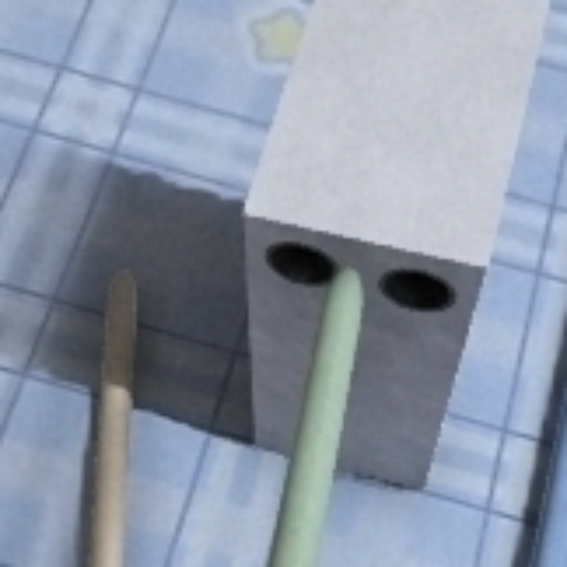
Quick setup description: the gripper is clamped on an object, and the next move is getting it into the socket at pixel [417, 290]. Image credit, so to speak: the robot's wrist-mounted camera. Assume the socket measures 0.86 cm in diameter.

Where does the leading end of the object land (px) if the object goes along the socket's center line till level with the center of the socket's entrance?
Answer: [352, 258]

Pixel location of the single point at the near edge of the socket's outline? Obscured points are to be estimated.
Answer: [422, 273]

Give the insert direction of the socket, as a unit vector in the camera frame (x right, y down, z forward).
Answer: [0.27, -0.88, 0.40]

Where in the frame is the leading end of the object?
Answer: [349, 268]

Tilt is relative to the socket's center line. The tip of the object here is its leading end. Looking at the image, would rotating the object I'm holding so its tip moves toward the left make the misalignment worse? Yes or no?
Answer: Yes

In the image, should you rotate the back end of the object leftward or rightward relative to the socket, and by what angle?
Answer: Leftward, 4°

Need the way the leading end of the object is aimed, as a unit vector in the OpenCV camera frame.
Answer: [0.19, -0.89, 0.42]

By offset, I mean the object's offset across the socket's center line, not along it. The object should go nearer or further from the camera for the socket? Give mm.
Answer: Further, 3.5 mm.

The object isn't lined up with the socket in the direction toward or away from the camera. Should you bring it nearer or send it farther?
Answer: Farther
